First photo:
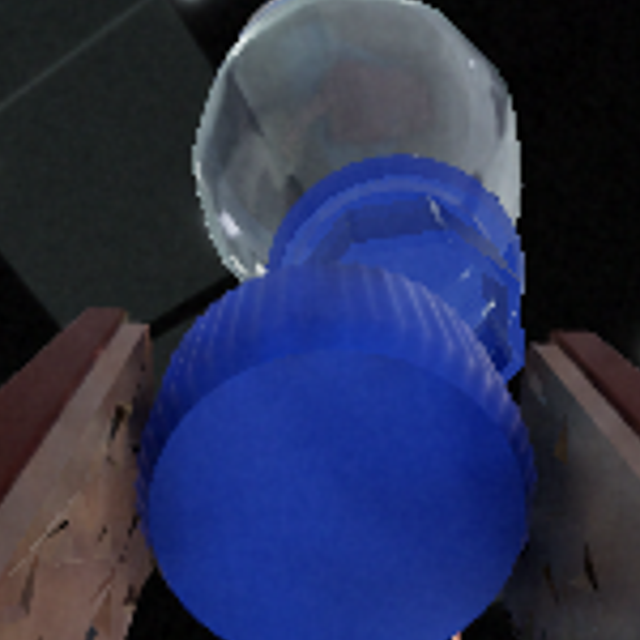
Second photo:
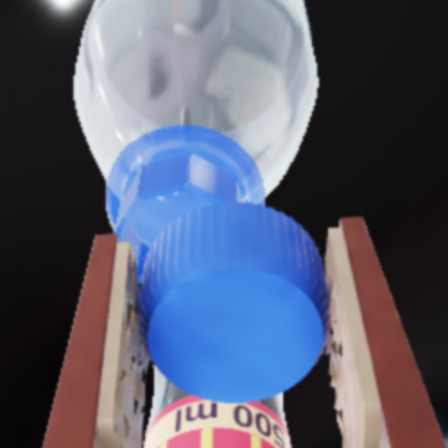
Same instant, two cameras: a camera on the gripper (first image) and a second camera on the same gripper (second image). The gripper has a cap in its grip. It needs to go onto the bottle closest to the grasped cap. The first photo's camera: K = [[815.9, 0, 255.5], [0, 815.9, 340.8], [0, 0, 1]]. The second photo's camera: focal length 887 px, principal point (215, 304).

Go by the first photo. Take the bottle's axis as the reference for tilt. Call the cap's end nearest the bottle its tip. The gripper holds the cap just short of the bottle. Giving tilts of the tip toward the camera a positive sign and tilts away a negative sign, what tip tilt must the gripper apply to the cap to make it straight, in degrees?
+4°
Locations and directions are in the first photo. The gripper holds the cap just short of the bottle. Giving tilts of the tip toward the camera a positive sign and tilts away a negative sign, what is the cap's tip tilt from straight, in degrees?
-4°
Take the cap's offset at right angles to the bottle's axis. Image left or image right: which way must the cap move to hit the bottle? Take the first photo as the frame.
Image right
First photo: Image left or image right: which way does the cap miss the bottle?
Image left
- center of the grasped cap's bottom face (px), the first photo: (327, 422)
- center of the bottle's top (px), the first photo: (411, 339)
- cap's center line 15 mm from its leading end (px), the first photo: (333, 516)
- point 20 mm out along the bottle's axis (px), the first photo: (444, 439)
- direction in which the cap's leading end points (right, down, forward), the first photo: [0.05, -0.36, 0.93]
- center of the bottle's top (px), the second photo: (181, 243)
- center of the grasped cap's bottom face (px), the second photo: (233, 278)
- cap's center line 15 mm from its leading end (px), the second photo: (235, 335)
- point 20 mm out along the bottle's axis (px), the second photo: (176, 304)
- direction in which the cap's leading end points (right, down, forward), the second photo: [-0.01, -0.61, 0.79]
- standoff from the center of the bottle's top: 15 mm
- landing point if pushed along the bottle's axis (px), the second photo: (232, 233)
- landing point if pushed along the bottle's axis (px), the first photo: (320, 349)
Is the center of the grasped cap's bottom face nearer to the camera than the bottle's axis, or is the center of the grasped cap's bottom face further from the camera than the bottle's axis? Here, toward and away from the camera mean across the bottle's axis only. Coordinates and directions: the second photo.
nearer
